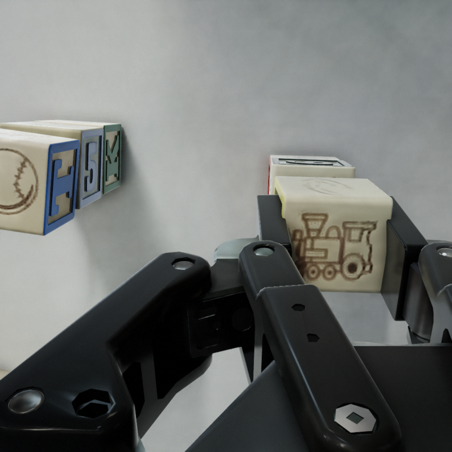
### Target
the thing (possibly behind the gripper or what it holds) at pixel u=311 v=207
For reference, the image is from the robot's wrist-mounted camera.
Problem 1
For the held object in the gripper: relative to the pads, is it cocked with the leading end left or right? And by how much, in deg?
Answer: 0°
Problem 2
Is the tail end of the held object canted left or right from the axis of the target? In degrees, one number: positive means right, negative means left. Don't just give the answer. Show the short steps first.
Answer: Leading end at x=317, y=218
20 mm back along its center line: x=328, y=237
If it were straight, that would be at x=324, y=231
The difference has a component of 4.3 px right
At about 3.45 px/mm, that's 4.3 / 3.45 = 1.2 mm
Its tail end leans asin(1.2 / 20) = 3° that way, so its leading end points left
Final answer: 3
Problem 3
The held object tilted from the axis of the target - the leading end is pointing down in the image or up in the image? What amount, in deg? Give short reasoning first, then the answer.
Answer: Leading end at x=317, y=218
20 mm back along its center line: x=328, y=237
If it were straight, that would be at x=324, y=231
The difference has a component of 5.3 px down in the image
At about 3.34 px/mm, that's 5.3 / 3.34 = 1.6 mm
Its tail end leans asin(1.6 / 20) = 5° that way, so its leading end points up in the image
Final answer: 5° up
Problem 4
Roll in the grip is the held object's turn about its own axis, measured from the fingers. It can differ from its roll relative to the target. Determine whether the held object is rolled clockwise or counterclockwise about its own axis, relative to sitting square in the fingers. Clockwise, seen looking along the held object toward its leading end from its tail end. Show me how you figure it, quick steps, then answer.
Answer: Across its leading end, its midline runs from x=272, y=217 to x=363, y=220
Square in the fingers, that would run from x=272, y=218 to x=363, y=218
So it's rolled about 2° clockwise
Final answer: clockwise
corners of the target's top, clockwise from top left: x=272, y=163, x=356, y=166, x=349, y=250, x=268, y=246
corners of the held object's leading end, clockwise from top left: x=274, y=175, x=367, y=177, x=358, y=260, x=269, y=257
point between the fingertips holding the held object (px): x=321, y=225
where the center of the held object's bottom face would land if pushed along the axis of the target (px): x=312, y=208
